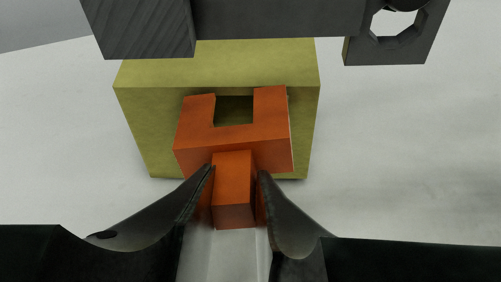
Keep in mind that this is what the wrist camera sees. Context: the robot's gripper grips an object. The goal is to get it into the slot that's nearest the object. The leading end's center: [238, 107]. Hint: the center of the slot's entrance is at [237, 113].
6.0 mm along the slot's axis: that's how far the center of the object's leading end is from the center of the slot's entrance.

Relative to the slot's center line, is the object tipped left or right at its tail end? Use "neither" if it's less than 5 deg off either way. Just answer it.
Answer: neither
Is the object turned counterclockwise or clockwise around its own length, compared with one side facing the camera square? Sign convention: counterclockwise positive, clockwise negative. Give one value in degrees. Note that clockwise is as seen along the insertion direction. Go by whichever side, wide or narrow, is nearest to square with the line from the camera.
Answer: 13
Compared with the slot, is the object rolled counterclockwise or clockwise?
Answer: counterclockwise
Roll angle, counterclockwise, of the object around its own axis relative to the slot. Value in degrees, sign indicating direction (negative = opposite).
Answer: 7
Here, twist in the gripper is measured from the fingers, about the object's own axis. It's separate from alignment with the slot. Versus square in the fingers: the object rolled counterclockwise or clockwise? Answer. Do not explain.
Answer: counterclockwise
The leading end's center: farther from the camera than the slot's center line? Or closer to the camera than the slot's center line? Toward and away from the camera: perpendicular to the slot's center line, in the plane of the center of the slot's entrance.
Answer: closer
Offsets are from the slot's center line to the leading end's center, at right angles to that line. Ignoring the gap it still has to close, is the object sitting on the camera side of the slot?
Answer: Yes
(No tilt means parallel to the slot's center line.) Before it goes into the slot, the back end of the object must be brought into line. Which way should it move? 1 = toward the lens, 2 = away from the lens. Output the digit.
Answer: 2
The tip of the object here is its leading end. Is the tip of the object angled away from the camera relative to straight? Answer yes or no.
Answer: yes
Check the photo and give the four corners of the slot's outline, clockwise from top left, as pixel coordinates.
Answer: [184, 95], [288, 95], [286, 128], [192, 128]
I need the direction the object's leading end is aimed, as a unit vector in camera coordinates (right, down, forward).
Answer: [0.02, -0.70, 0.71]
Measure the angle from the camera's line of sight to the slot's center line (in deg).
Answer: 45 deg
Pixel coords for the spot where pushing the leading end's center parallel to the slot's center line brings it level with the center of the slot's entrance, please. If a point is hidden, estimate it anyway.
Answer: [238, 98]
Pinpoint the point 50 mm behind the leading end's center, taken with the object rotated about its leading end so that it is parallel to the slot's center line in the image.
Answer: [231, 196]
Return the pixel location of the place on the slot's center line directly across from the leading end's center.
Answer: [237, 121]
